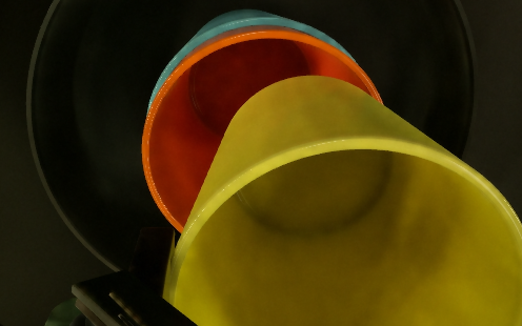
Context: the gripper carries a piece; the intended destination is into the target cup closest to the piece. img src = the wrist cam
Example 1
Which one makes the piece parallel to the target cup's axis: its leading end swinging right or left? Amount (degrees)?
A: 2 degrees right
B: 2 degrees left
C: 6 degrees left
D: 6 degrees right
B
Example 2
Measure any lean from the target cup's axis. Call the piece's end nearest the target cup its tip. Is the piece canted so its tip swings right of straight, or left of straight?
Right
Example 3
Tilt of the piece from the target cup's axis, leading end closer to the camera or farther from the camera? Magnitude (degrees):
1 degree closer
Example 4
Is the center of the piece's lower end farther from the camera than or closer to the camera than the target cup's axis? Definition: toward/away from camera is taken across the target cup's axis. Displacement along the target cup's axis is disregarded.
Farther
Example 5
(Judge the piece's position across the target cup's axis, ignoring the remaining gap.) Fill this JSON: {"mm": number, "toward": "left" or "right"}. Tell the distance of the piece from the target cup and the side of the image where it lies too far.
{"mm": 11.6, "toward": "right"}
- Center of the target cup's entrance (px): (267, 154)
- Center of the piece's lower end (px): (308, 158)
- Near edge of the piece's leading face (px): (282, 78)
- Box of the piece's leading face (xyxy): [221, 74, 395, 235]
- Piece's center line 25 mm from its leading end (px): (317, 192)
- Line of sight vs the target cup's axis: 22 degrees
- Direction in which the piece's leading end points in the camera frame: [-0.03, -0.39, 0.92]
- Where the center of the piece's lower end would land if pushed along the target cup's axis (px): (307, 156)
